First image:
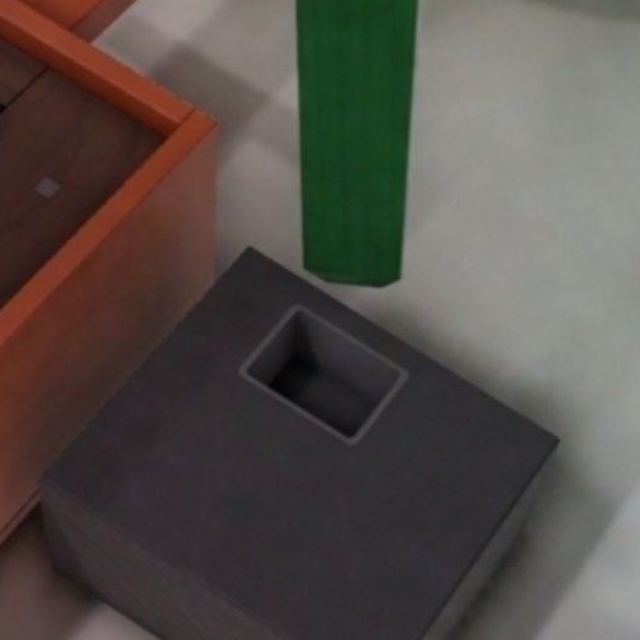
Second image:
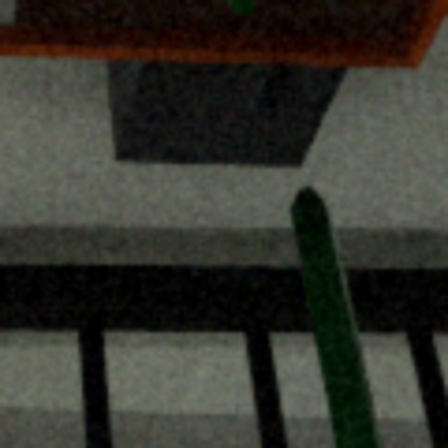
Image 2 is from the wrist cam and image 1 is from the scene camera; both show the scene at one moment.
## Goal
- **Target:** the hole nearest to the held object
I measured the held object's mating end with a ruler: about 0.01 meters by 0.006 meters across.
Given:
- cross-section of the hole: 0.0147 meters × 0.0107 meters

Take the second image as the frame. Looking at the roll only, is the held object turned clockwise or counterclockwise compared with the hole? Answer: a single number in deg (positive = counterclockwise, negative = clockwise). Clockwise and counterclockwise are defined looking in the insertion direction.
28
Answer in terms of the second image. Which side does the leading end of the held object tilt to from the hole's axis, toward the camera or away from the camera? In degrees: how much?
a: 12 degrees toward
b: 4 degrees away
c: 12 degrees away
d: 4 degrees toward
b
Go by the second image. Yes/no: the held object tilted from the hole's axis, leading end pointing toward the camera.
No
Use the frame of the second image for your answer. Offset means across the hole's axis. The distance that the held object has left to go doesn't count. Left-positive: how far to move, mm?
-1 mm
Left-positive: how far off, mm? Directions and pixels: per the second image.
1 mm
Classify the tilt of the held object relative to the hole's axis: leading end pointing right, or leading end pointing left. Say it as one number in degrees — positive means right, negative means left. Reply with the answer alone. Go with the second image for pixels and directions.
-1
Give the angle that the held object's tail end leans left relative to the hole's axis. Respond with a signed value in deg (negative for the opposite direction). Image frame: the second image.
-1
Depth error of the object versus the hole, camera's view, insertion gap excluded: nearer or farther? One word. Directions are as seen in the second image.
farther
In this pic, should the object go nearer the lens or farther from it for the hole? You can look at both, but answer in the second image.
Nearer
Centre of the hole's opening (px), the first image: (324, 373)
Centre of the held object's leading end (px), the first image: (355, 278)
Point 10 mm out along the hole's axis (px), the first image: (330, 329)
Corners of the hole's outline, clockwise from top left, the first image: (298, 308), (403, 373), (351, 440), (243, 372)
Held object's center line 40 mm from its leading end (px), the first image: (360, 17)
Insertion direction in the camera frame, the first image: [-0.21, 0.50, 0.84]
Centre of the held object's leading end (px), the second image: (308, 196)
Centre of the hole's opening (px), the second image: (291, 86)
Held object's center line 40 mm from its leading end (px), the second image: (350, 400)
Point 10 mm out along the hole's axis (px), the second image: (299, 130)
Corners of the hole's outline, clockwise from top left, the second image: (273, 60), (330, 62), (308, 111), (253, 109)
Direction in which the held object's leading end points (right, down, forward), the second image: [-0.02, -0.75, 0.66]
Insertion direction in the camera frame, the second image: [-0.03, -0.80, 0.60]
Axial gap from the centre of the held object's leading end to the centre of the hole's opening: 23 mm
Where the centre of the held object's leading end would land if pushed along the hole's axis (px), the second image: (288, 93)
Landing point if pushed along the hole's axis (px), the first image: (339, 382)
